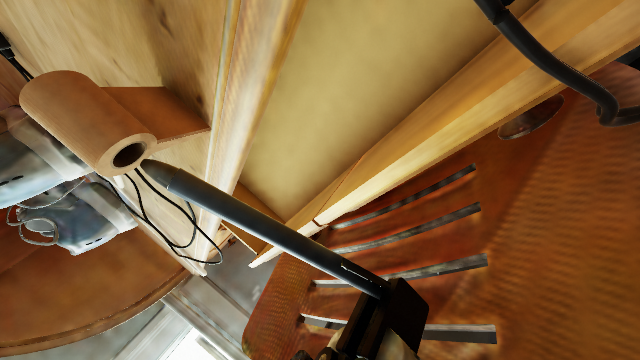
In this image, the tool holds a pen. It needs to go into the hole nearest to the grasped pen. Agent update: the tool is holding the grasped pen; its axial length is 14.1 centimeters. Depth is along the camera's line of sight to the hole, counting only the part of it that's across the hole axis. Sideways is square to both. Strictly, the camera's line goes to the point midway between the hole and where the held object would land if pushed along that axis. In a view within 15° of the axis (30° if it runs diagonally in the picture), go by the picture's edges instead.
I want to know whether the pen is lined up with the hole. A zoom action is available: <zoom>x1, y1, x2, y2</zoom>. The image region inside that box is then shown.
<zoom>60, 70, 250, 260</zoom>
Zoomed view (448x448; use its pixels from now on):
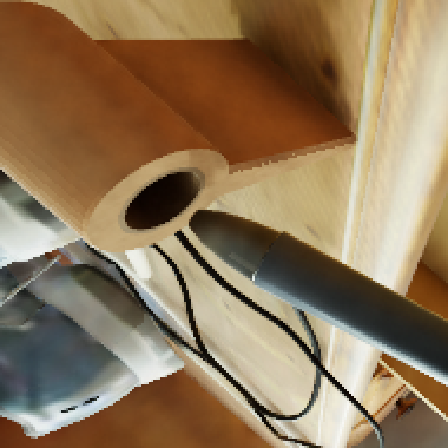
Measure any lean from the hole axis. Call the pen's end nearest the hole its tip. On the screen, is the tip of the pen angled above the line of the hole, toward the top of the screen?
No
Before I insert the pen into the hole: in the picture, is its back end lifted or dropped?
Lifted
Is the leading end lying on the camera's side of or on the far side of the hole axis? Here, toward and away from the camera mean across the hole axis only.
Far side
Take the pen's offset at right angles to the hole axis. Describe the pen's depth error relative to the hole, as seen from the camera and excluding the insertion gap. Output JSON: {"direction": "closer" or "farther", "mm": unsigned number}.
{"direction": "farther", "mm": 3.9}
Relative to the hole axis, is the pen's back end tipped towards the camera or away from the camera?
Away
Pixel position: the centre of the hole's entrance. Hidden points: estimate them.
(164, 200)
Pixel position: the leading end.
(192, 216)
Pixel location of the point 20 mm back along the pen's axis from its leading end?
(314, 281)
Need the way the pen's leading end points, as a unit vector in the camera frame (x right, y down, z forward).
[-0.81, -0.52, -0.26]
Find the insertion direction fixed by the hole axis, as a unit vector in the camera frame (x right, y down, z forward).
[-0.74, -0.67, -0.06]
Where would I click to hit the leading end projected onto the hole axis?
(177, 212)
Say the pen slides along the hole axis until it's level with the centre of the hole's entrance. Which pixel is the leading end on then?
(180, 205)
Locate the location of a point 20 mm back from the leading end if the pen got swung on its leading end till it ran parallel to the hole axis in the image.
(291, 301)
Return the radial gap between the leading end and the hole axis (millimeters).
4.0
